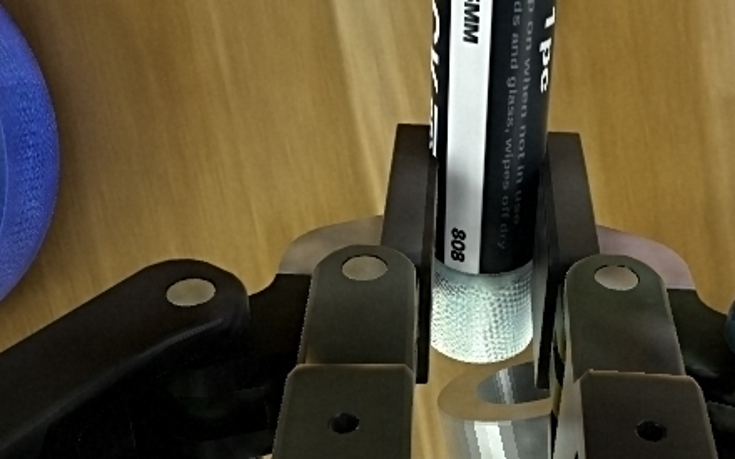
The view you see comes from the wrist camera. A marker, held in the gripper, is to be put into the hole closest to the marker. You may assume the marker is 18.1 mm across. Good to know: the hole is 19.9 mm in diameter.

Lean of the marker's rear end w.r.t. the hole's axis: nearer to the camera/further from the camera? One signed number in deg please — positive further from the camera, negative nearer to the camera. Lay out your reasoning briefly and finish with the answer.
If it were straight, the marker would be seen about 74° from end-on
It's seen about 53° from end-on
Its rear end leans 74 - 53 = 21° nearer to the camera, so its leading end points further from the camera
Final answer: -21

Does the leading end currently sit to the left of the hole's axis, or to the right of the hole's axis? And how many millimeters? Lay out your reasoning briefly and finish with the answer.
Leading end at (478, 329), hole at (532, 380)
Gap along the axis ≈ 11.6 mm
Pushed straight in, it lands at (492, 393)
Its miss has a component of 41.2 px to the left
Scale that way ≈ 5.85 px/mm
Offset = 41.2 / 5.85 = 7.0 mm
Final answer: left, 7.0 mm

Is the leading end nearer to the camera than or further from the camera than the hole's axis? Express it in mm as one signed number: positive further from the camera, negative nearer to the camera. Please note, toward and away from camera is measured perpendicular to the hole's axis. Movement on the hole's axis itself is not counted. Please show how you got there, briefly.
Leading end at (478, 329), hole at (532, 380)
Gap along the axis ≈ 11.6 mm
Pushed straight in, it lands at (492, 393)
Its miss has a component of 4.8 px nearer to the camera
Scale that way ≈ 2.01 px/mm
Offset = 4.8 / 2.01 = 2.4 mm
Final answer: -2.4

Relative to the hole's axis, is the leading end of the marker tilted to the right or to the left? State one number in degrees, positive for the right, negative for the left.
-13

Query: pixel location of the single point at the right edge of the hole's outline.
(588, 368)

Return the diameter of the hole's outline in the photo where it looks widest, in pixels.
116 px

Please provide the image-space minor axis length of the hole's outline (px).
40 px

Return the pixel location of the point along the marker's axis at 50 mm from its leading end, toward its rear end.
(493, 46)

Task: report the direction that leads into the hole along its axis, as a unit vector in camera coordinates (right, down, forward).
[0.20, 0.96, 0.20]

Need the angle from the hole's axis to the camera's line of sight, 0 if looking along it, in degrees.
70°

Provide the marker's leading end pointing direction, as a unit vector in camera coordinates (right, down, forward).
[-0.06, 0.85, 0.53]

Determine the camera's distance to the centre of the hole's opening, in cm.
17.1 cm
